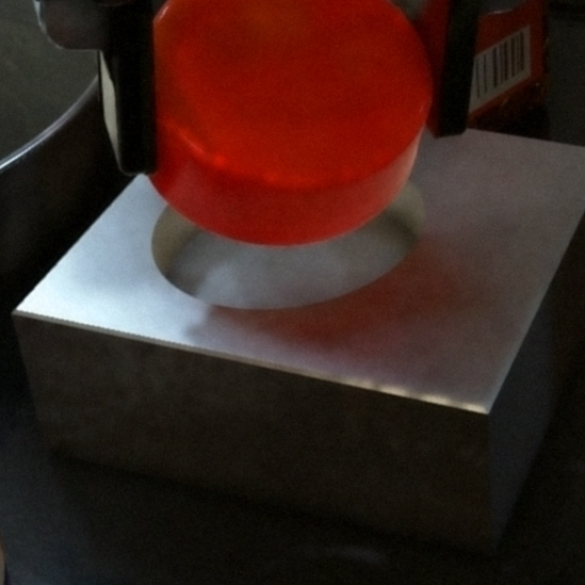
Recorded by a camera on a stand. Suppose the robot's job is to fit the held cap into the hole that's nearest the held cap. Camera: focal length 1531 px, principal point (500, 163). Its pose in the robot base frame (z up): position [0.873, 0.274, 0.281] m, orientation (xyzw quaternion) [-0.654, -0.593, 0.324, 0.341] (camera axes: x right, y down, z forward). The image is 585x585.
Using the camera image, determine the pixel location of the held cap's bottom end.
(277, 132)

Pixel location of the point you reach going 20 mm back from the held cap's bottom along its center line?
(289, 72)

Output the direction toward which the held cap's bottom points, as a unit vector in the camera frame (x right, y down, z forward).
[-0.23, 0.55, 0.80]

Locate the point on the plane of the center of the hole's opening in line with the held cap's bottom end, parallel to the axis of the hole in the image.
(288, 223)

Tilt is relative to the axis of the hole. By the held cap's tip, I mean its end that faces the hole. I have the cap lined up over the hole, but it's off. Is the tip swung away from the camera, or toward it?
Away from the camera.

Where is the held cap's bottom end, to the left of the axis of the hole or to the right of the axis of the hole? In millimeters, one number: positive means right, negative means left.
0.0

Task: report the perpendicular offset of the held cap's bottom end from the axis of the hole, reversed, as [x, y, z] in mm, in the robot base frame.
[-0.1, -0.1, 0.0]

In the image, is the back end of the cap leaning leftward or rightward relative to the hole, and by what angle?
Rightward, 10°

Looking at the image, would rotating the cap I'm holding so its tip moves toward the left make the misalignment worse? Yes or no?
Yes

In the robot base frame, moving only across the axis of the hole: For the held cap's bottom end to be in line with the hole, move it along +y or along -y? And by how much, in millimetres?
-y, 0.1 mm

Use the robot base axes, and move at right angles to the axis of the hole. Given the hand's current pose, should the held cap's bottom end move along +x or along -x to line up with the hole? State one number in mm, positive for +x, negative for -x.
-0.1

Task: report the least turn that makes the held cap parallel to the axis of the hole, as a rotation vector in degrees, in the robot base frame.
[13, -22, 0]

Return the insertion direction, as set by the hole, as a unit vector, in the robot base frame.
[0.00, 0.00, -1.00]

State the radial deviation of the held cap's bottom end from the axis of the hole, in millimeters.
0.1 mm

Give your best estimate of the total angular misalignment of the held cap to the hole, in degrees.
26°
